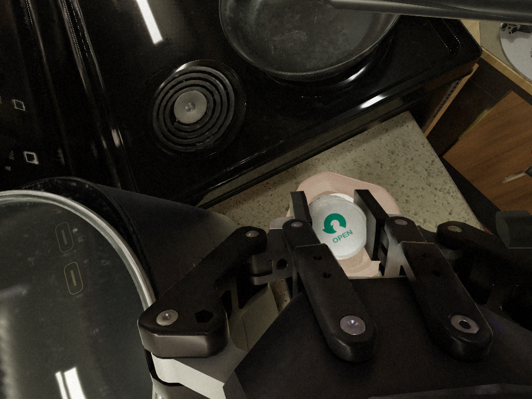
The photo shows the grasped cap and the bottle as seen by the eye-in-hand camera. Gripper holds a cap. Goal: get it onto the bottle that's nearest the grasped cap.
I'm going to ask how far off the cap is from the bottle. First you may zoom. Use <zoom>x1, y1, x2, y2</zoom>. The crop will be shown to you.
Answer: <zoom>270, 170, 370, 270</zoom>
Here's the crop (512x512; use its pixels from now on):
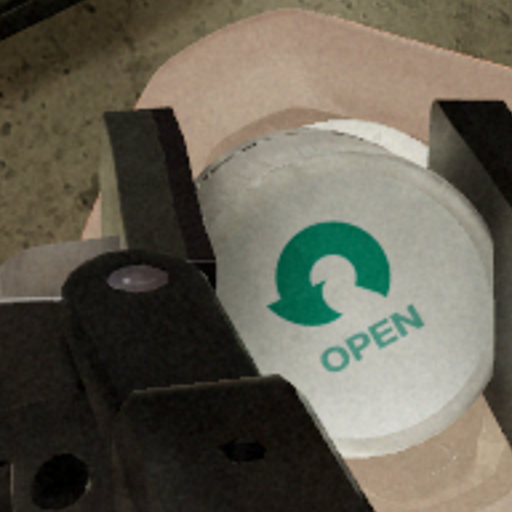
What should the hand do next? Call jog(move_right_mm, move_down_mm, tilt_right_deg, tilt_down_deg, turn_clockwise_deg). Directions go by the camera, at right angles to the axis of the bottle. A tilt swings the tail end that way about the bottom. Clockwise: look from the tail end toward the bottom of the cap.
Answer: jog(3.8, -5.3, -11, -16, 0)
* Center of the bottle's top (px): (340, 231)
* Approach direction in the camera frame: [0.24, 0.17, 0.96]
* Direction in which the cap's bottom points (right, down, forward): [0.03, -0.10, 0.99]
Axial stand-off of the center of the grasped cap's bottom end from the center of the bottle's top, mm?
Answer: Hard to tell from nearly end-on: about 0 to 19 mm. A look from the side would settle it.
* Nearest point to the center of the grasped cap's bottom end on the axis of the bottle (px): (339, 222)
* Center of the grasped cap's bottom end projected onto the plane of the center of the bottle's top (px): (308, 278)
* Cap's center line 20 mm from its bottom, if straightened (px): (298, 252)
